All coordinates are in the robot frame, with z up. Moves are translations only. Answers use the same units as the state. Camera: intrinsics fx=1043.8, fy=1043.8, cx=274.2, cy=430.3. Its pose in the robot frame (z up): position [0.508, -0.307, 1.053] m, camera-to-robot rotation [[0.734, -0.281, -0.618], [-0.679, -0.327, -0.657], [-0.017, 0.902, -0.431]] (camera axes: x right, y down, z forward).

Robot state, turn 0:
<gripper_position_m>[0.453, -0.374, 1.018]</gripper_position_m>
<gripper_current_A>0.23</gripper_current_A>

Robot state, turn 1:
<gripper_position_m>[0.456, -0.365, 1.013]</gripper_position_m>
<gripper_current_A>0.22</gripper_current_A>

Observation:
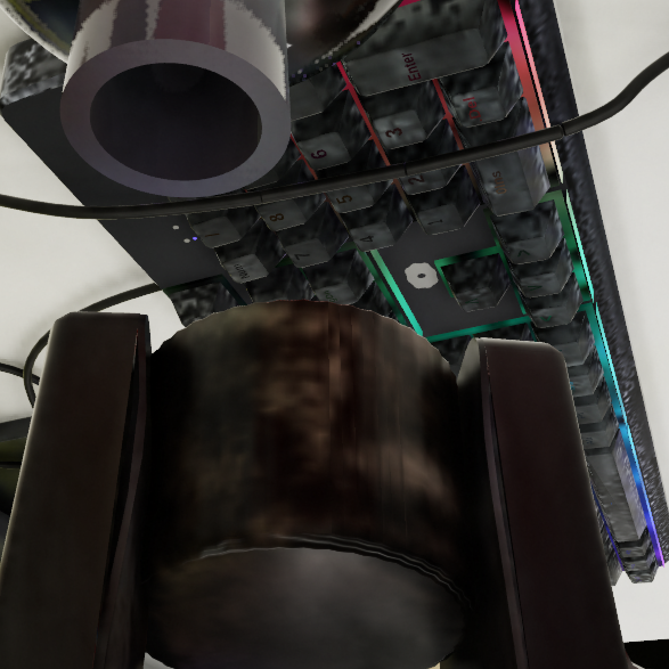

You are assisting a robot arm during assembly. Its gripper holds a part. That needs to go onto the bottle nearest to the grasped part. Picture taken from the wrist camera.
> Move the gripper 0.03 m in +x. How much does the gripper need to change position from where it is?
[0.030, 0.000, 0.000]
